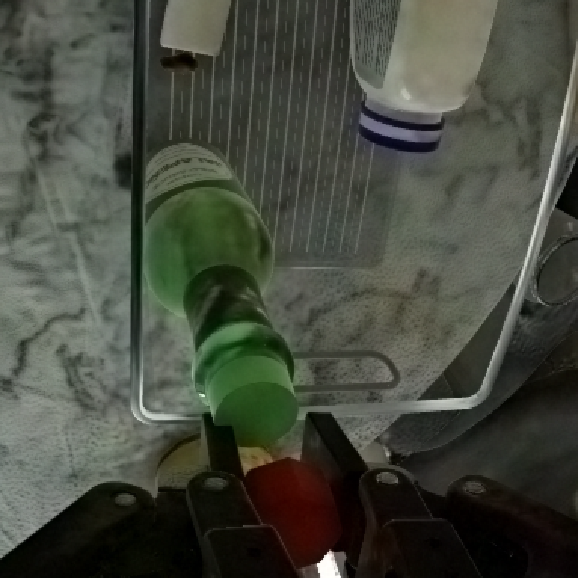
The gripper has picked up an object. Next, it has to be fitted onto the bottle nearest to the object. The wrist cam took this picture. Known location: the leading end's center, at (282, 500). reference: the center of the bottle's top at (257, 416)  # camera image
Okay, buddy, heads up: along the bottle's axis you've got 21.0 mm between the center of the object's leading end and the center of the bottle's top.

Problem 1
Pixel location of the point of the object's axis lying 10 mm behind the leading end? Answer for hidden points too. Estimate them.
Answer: (289, 527)
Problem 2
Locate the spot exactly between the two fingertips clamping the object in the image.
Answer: (263, 444)
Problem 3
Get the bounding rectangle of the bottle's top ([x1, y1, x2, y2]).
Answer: [214, 381, 298, 448]
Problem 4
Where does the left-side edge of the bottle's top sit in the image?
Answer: (215, 429)
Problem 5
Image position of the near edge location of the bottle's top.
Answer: (247, 384)
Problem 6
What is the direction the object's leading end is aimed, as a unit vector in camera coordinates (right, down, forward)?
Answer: [-0.02, -0.39, 0.92]
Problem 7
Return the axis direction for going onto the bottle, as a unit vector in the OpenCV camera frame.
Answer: [-0.09, -0.56, 0.83]
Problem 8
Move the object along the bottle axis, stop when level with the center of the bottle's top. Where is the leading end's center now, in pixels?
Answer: (264, 441)
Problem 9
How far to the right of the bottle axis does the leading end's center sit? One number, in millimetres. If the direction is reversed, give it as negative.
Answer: 0
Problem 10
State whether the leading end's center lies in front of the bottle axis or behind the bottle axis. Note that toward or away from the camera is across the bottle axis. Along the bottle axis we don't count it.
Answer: Behind
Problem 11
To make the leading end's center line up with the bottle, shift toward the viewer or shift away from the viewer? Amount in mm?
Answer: Toward, 9 mm
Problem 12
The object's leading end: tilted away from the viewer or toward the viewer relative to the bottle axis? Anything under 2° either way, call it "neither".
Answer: Away
